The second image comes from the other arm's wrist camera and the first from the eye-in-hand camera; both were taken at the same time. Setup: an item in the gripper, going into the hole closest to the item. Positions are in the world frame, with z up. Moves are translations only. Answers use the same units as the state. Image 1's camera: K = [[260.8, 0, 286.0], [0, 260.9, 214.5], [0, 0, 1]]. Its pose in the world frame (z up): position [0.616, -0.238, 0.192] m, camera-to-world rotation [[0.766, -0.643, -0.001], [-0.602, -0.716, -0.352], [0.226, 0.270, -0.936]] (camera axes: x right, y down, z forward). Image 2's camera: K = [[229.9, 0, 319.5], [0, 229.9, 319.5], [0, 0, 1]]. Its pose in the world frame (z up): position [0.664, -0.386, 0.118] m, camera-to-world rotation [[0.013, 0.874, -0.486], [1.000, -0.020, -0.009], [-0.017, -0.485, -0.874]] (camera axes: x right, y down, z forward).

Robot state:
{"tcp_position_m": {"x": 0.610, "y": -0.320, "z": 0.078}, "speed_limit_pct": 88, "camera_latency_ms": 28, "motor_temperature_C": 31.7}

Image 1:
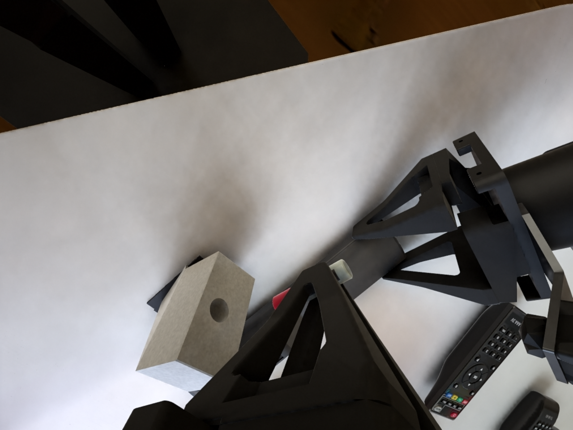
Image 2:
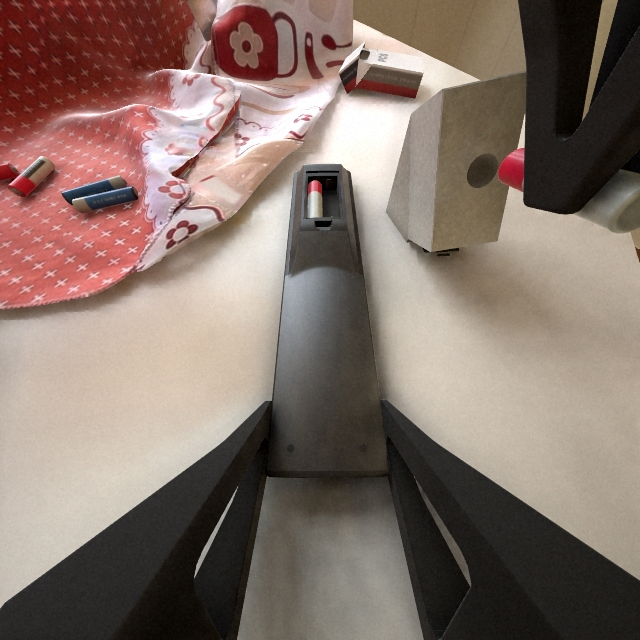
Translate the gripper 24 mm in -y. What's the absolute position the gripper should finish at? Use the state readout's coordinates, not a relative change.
{"x": 0.610, "y": -0.344, "z": 0.078}
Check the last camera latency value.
28 ms
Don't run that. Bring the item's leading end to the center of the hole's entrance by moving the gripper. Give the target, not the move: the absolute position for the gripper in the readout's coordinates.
{"x": 0.580, "y": -0.309, "z": 0.060}
